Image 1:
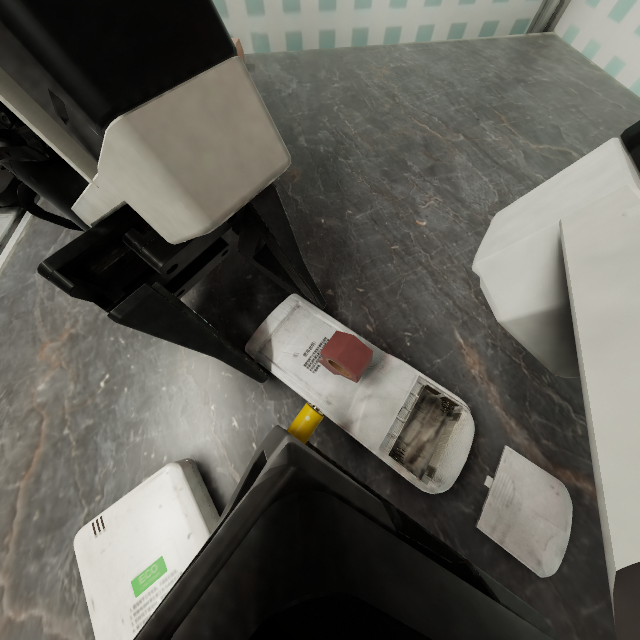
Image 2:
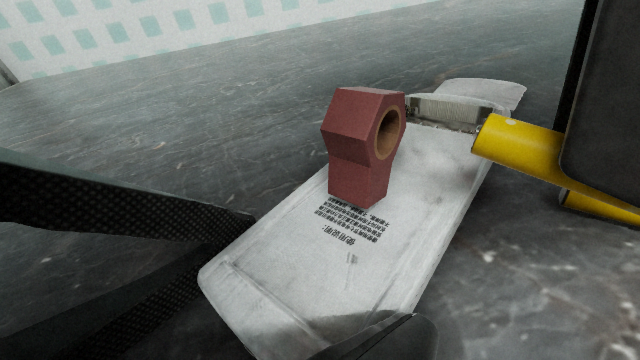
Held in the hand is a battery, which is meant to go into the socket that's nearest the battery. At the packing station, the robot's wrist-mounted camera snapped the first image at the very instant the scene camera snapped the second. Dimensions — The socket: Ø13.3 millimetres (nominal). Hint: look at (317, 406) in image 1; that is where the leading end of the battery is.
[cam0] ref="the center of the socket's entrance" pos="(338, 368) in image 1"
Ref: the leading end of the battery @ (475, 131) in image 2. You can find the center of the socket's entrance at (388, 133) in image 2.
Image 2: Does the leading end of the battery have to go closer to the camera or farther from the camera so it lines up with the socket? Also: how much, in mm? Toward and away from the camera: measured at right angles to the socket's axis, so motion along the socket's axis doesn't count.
0 mm

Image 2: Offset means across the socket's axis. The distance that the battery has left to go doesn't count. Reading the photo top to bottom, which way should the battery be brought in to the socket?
Toward the bottom

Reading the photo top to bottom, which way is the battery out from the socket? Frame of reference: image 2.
Toward the top

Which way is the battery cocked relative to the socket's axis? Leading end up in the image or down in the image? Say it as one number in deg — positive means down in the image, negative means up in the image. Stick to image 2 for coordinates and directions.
-8

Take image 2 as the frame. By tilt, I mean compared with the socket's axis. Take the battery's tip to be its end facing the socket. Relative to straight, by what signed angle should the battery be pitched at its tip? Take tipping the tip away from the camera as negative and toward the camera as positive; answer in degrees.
-4°

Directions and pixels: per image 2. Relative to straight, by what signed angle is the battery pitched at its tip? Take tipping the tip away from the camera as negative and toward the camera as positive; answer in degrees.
+4°
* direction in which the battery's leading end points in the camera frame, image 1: [0.60, -0.78, 0.17]
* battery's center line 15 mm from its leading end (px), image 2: (549, 156)
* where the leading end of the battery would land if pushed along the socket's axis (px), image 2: (392, 116)
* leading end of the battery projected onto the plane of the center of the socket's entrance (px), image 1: (342, 369)

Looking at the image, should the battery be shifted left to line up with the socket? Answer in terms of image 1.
Yes

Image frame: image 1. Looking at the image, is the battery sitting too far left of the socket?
No
